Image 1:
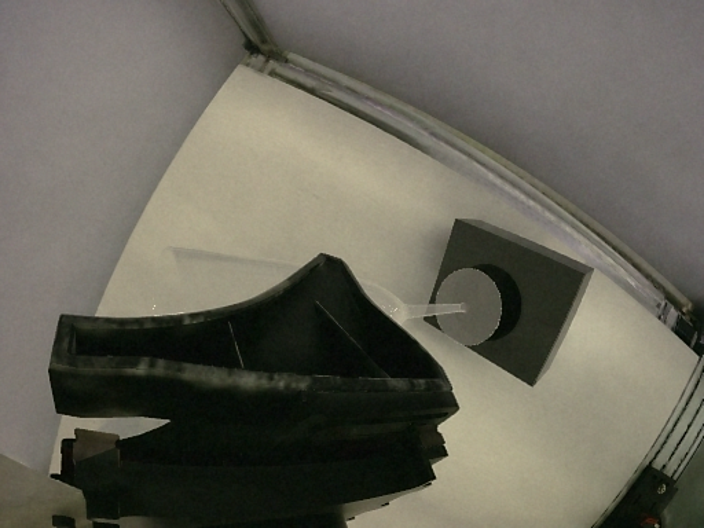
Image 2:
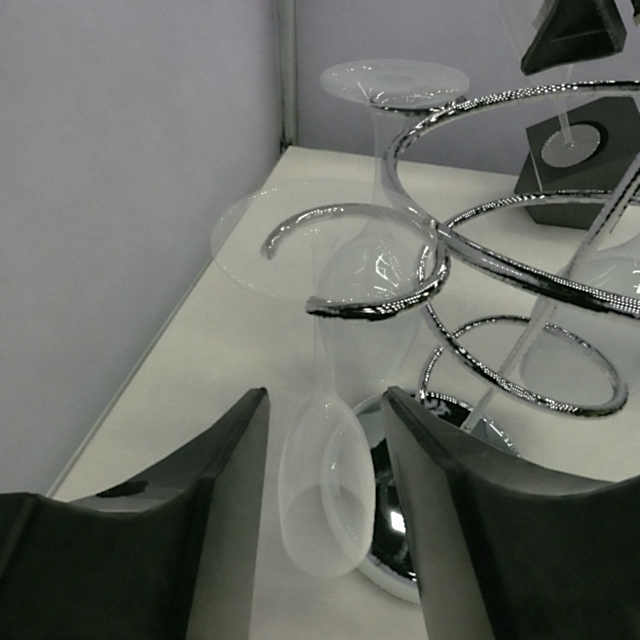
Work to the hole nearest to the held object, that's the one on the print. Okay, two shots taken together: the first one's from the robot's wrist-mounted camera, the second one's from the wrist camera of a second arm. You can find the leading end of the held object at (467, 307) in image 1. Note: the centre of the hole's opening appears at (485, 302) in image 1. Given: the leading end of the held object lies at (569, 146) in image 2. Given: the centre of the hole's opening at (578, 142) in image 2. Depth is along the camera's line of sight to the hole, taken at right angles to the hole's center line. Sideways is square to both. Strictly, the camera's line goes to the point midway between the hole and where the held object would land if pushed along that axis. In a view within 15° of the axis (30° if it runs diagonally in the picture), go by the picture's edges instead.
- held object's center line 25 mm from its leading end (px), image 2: (566, 130)
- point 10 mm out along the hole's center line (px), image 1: (479, 305)
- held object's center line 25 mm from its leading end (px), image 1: (449, 308)
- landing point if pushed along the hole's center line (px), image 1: (471, 305)
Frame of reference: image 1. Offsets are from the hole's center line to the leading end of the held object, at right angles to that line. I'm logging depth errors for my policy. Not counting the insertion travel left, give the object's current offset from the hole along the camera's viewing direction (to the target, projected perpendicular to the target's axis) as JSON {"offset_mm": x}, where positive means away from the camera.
{"offset_mm": 12}
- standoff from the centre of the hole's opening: 7 mm
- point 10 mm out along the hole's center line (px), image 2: (577, 136)
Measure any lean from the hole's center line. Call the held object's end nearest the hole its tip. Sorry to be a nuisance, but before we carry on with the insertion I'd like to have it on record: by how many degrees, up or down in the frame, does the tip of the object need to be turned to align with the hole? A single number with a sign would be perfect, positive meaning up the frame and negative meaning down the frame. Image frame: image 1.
+7°
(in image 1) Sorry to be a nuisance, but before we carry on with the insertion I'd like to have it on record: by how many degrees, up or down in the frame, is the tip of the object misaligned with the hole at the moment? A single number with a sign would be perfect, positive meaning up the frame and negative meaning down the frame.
-7°
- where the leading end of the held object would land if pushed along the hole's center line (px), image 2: (570, 150)
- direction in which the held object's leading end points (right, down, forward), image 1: [0.74, 0.05, 0.67]
